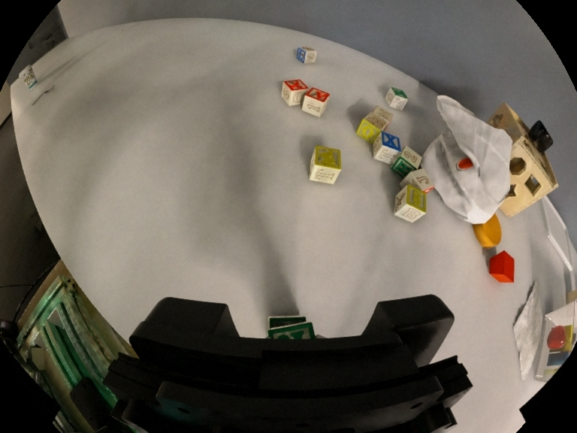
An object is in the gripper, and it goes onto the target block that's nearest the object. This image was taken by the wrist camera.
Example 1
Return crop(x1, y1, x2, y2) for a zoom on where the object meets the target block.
crop(230, 280, 330, 380)
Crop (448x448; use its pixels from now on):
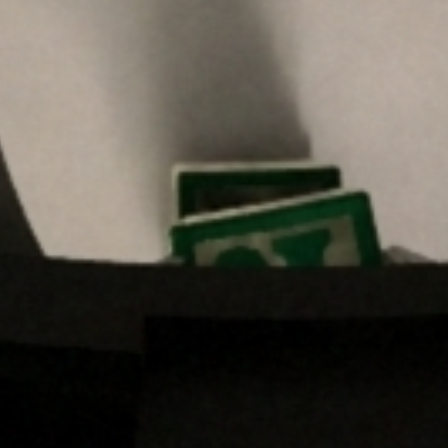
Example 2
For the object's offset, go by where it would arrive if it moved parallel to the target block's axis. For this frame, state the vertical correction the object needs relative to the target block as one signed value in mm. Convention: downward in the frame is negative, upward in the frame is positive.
+5.8 mm
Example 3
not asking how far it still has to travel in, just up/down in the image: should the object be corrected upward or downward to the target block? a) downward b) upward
b
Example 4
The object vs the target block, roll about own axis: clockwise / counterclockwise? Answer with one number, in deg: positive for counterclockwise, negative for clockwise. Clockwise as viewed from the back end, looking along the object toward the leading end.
+8.9
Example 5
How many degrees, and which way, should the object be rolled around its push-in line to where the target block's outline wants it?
8.9° clockwise.
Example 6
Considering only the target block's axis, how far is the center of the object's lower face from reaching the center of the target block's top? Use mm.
Unclear when looking along the axis: roughly 0 to 13 mm. A look from the side would settle it.
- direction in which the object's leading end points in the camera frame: [0.01, 0.45, 0.89]
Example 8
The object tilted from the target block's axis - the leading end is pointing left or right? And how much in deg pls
Hard to tell from this view: somewhere between 9.0° left and 20.0° right. I'd look again from closer, or from another side.
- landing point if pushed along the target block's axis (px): (282, 279)
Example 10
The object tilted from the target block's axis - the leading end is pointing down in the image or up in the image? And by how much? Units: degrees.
Unclear from this view: probably between 8.0° up and 20.0° down. I'd look again from closer, or from another side.
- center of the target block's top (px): (262, 249)
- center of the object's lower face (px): (285, 282)
